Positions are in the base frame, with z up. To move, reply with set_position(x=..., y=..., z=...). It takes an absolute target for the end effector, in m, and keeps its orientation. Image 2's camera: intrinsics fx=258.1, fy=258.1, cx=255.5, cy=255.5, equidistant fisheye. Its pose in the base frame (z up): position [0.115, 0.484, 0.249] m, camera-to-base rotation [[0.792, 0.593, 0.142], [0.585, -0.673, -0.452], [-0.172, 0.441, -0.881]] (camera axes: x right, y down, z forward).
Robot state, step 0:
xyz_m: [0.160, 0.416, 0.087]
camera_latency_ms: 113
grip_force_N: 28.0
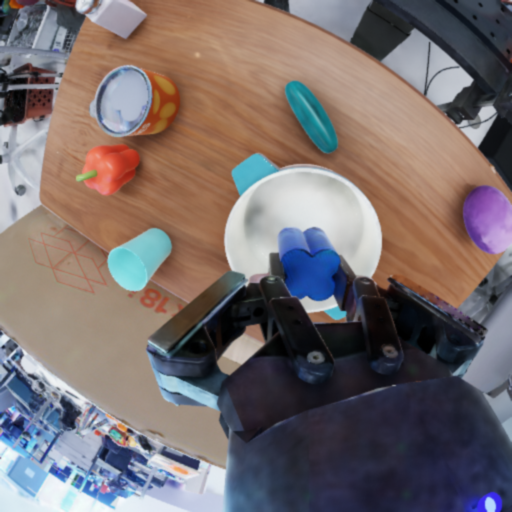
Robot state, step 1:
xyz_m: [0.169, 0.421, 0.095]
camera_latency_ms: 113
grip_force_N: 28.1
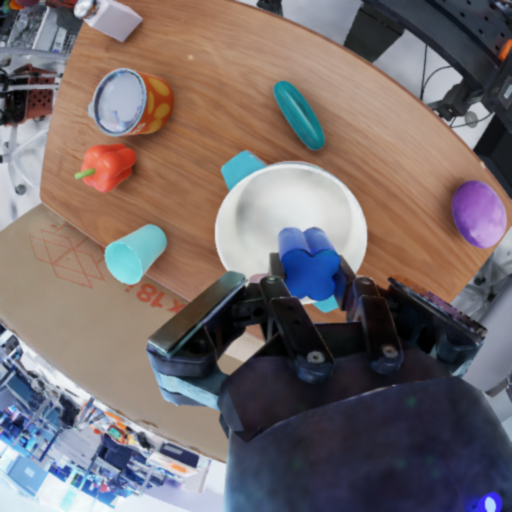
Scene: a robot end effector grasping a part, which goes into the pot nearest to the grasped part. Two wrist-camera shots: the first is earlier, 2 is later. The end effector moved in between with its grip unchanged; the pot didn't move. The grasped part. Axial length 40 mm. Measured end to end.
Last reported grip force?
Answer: 28.1 N
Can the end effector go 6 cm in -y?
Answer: set_position(x=0.169, y=0.361, z=0.095)
